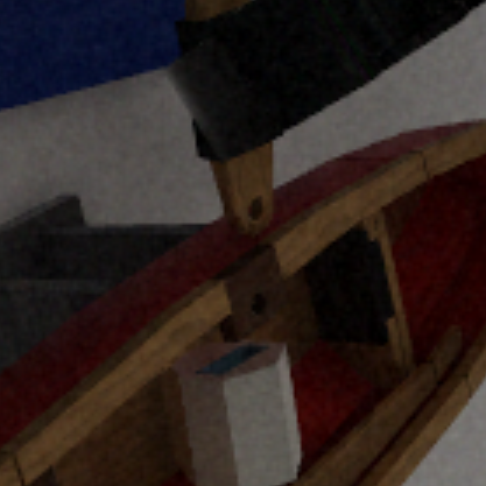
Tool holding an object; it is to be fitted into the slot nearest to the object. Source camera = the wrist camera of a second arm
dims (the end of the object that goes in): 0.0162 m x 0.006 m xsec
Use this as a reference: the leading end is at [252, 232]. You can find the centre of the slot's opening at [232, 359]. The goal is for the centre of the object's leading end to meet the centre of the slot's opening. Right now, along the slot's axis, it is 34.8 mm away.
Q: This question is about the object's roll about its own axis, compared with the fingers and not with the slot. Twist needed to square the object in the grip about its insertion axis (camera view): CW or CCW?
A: CCW

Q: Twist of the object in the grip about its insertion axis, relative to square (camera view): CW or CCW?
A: CW

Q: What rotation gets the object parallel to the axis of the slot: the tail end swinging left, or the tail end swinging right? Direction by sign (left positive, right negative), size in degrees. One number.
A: +3

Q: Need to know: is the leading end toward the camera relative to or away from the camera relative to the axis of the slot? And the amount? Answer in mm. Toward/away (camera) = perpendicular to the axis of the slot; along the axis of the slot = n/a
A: Hard to tell from this view: probably between 12.0 mm toward and 1.0 mm away. A closer look or another angle would help.

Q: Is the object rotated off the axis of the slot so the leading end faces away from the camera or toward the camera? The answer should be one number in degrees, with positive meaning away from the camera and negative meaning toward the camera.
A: +8

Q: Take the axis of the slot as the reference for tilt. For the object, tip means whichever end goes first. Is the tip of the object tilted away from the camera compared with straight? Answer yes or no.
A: yes

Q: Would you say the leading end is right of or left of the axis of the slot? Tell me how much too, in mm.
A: right, 11.3 mm

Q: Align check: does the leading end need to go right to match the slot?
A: no

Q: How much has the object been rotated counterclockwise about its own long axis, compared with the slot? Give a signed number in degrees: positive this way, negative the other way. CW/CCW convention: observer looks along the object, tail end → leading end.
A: -9
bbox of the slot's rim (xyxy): [200, 346, 264, 373]
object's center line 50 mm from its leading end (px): [225, 47]
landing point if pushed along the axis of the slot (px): [274, 356]
